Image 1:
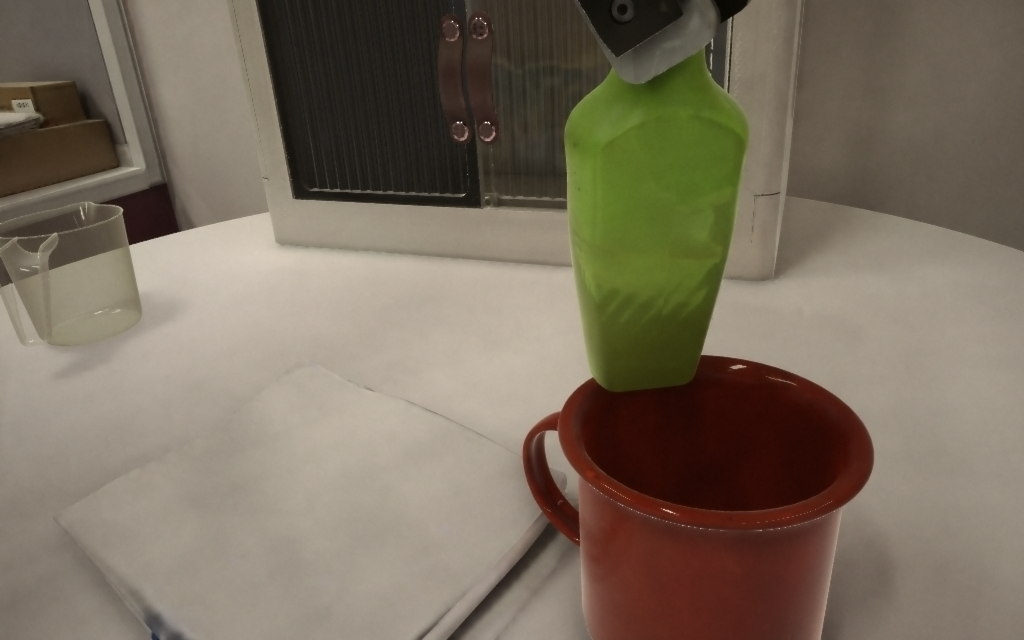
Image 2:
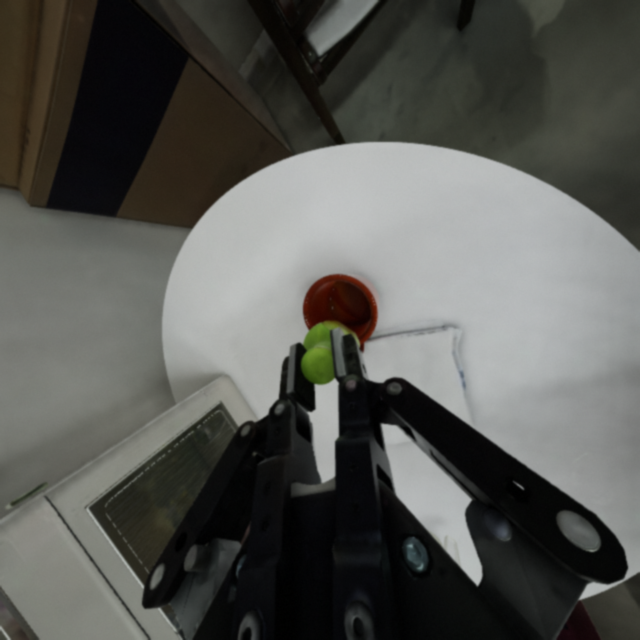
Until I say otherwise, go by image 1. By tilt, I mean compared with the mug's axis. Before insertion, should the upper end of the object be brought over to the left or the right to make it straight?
left
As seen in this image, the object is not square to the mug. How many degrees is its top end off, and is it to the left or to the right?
2.8 degrees, to the right
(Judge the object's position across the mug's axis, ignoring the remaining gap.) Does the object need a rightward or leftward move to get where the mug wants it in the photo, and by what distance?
Rightward, 21 mm
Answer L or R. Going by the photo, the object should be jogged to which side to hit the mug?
R
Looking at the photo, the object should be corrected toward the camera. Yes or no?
Yes
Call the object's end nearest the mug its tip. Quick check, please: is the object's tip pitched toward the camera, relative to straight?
No
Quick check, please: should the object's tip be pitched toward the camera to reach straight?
Yes
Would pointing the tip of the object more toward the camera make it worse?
No
